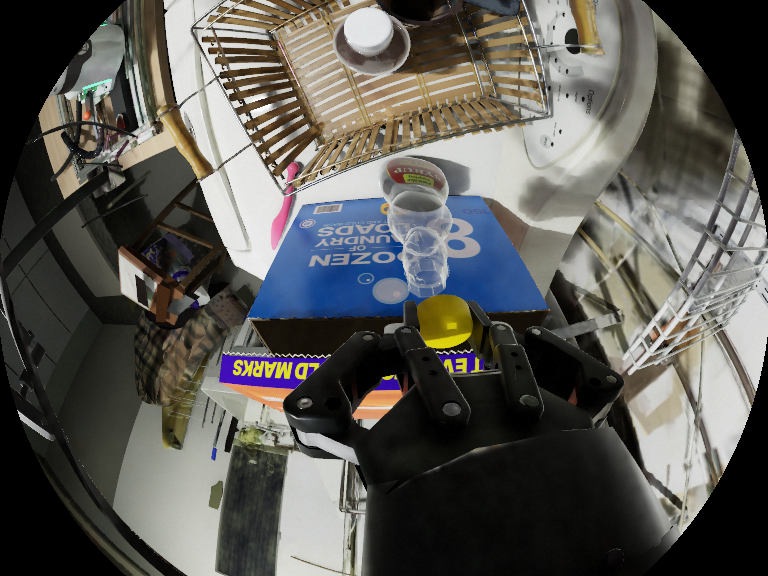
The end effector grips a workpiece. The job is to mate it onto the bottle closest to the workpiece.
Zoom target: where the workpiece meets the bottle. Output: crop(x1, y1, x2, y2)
crop(390, 220, 530, 360)
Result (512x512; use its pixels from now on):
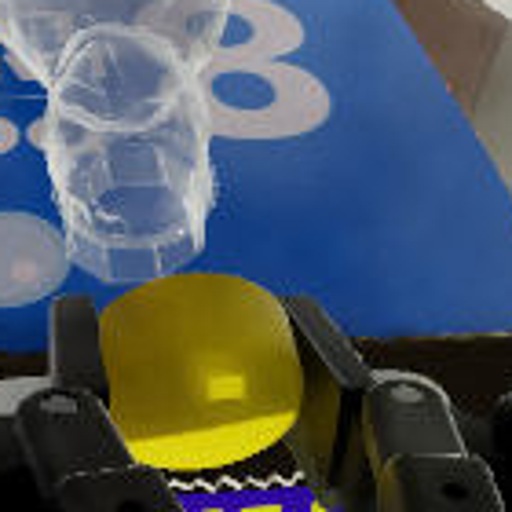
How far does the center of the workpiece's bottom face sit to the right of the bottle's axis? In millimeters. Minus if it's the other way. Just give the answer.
6.7
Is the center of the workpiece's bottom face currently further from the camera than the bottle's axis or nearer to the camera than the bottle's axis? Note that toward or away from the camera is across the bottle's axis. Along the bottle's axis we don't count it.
nearer
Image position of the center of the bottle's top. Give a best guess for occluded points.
(135, 235)
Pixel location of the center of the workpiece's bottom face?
(188, 343)
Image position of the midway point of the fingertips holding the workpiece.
(180, 340)
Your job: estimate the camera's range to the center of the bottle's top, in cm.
19.9 cm
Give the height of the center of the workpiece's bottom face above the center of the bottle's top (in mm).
37.2
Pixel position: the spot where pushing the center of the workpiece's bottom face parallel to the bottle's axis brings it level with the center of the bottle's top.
(163, 199)
